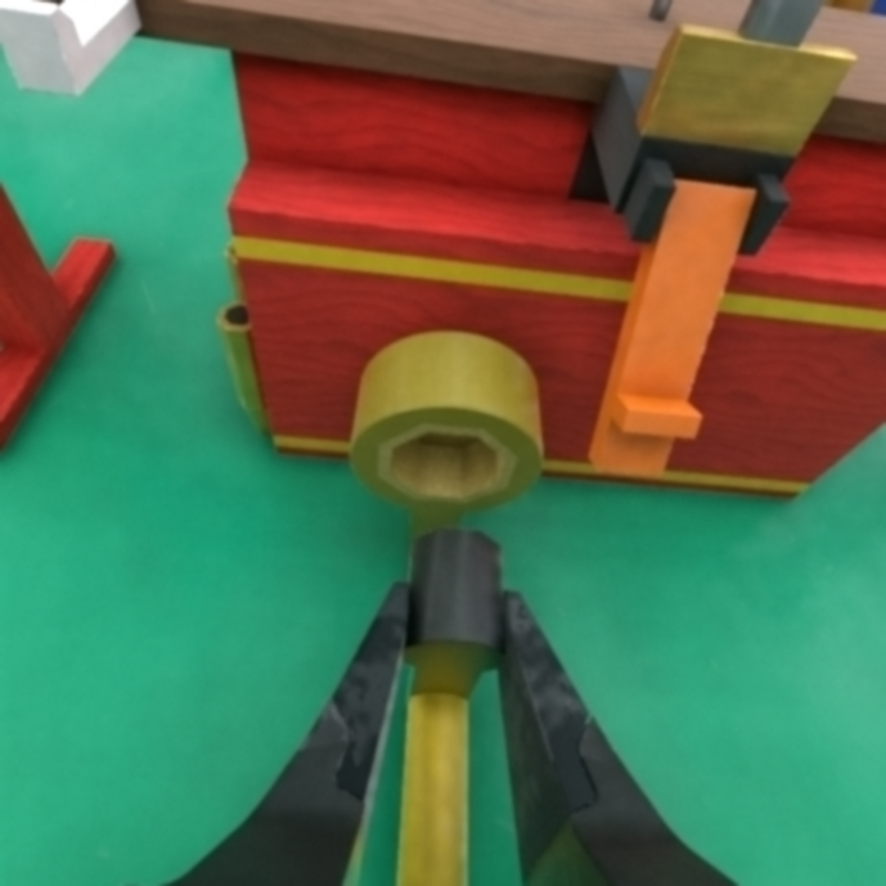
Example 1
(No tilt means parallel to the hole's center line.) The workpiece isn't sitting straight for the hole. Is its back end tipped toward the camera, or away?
Toward
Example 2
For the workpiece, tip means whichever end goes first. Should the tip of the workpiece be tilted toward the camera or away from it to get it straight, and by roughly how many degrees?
Toward the camera, 4°
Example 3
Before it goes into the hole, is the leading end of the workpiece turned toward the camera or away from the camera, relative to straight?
away
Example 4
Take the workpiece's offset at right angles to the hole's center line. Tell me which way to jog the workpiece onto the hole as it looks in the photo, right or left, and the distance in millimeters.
Left, 3 millimeters
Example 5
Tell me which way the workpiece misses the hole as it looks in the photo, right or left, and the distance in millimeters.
Right, 3 millimeters
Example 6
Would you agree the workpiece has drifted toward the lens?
No
